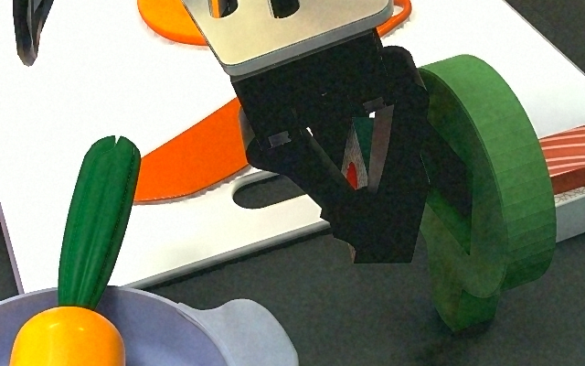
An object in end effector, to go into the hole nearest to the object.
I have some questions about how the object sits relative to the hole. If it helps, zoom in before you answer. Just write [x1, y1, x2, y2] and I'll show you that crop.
[320, 90, 560, 330]
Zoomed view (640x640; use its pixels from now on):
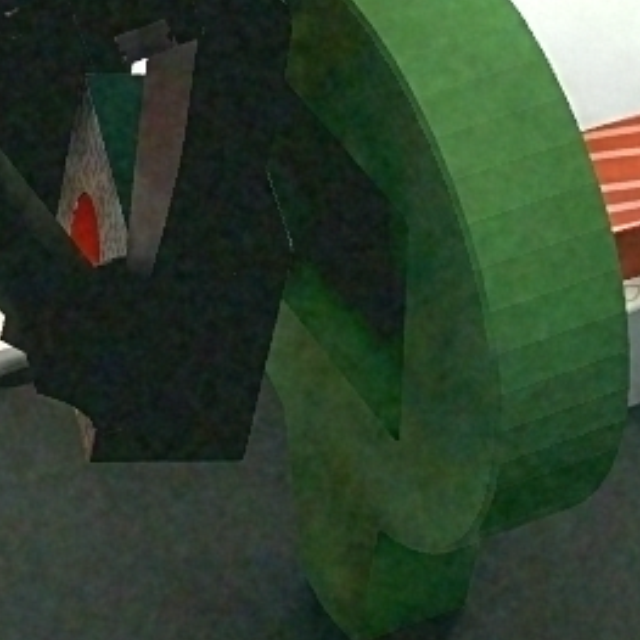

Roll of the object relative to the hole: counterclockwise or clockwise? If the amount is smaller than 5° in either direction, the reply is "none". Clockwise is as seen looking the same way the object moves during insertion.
none

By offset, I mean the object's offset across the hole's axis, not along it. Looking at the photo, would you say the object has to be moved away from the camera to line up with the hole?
No

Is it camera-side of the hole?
No.

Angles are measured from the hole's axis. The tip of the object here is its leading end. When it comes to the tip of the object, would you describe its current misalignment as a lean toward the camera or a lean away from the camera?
Toward

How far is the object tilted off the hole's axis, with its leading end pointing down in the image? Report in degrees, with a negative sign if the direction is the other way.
+18

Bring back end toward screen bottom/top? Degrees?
Toward screen bottom, 18°
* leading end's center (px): [240, 267]
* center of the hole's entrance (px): [332, 251]
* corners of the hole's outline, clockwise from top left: [266, 58], [408, 222], [399, 445], [265, 277]
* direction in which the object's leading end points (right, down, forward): [0.99, 0.00, 0.16]
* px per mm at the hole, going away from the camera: 2.9
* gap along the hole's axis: 11.6 mm
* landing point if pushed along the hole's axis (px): [320, 240]
